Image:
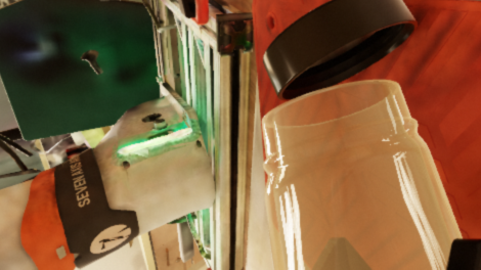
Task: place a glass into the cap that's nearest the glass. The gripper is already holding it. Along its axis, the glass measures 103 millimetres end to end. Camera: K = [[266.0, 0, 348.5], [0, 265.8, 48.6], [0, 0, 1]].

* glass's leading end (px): [333, 107]
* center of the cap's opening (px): [350, 64]
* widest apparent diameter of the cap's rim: 150 px
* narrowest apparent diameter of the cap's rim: 30 px
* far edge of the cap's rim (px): [352, 76]
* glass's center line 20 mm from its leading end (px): [349, 173]
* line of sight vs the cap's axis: 79 deg
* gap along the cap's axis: 9.3 mm
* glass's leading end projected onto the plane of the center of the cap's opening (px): [320, 82]
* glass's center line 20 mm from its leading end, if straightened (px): [363, 166]

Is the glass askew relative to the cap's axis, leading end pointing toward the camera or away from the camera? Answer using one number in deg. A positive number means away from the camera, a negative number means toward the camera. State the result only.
10

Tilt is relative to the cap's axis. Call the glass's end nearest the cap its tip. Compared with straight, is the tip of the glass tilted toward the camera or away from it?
The tip is tilted 10° away from the camera.

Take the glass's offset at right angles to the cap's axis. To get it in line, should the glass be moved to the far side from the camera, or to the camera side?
To the camera side, 3.0 mm.

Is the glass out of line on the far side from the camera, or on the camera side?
On the far side from the camera, 3.0 mm.
